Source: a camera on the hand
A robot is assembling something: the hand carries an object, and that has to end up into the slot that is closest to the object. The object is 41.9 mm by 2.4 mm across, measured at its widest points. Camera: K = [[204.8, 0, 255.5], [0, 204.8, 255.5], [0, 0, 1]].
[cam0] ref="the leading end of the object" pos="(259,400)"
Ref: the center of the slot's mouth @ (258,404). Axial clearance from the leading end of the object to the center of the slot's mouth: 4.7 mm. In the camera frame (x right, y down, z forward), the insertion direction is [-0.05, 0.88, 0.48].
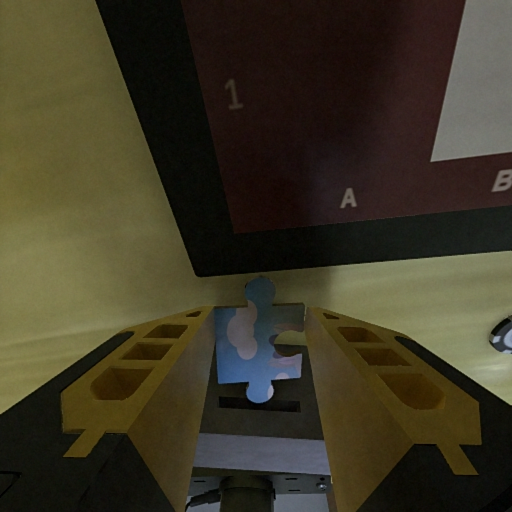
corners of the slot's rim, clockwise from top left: (218,396), (299,401), (301,412), (216,407)
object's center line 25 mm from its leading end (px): (259,361)
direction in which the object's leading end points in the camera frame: [0.00, 0.97, 0.26]
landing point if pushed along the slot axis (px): (259,405)
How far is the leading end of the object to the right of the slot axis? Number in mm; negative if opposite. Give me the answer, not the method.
0
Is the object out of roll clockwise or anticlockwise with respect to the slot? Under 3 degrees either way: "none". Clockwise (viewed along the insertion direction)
anticlockwise
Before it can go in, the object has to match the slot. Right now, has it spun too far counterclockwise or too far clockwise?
counterclockwise
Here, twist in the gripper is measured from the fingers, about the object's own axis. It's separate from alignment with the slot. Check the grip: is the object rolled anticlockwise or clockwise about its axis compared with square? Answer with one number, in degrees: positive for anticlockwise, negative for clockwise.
5
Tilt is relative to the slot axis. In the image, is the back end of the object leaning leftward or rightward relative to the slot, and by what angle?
Leftward, 4°
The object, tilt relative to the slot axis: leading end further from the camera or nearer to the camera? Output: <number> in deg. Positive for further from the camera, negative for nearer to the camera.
-13
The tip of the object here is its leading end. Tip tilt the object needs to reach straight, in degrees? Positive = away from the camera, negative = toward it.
+13°
